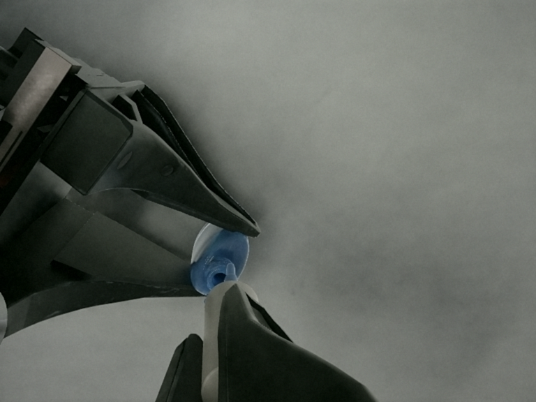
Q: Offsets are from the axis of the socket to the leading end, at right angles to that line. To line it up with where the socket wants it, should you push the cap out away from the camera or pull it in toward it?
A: Push out
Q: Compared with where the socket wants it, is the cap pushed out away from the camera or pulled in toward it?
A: Pulled in
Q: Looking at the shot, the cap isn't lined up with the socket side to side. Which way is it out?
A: Right
